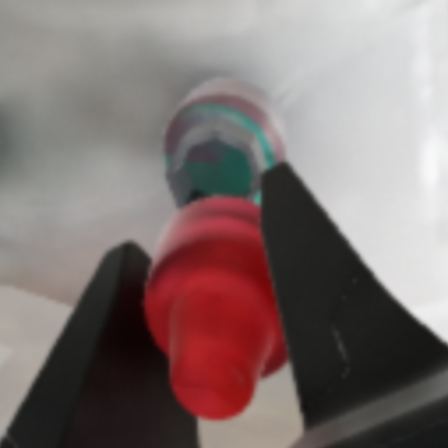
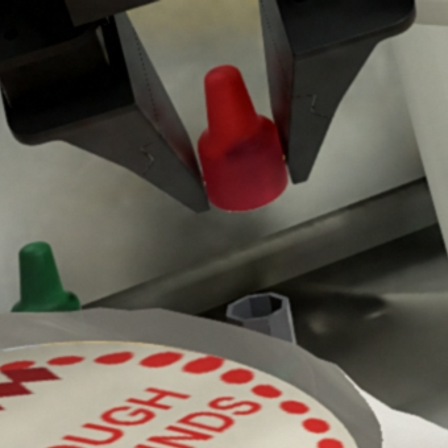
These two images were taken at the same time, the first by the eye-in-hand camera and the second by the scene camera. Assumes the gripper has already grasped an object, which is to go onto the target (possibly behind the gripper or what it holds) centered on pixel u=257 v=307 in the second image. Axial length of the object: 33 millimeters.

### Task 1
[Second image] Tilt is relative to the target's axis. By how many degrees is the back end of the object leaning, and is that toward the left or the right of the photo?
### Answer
5°, toward the left.
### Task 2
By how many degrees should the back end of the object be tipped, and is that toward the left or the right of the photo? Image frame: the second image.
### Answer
5°, toward the right.
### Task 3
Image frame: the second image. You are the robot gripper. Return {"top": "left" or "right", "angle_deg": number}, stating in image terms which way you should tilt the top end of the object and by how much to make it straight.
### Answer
{"top": "right", "angle_deg": 5}
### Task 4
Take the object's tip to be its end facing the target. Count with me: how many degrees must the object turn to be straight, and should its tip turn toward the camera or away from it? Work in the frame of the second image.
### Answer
8 degrees, toward the camera.
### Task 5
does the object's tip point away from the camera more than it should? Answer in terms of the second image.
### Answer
yes
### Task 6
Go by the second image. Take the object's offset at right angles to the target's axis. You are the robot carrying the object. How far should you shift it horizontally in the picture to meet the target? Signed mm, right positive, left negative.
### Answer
-3.3 mm
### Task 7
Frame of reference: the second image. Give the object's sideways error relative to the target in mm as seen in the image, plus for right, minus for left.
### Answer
+3.3 mm
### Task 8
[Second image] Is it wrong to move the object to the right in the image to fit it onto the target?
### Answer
Yes
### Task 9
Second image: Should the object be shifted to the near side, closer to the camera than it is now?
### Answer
No
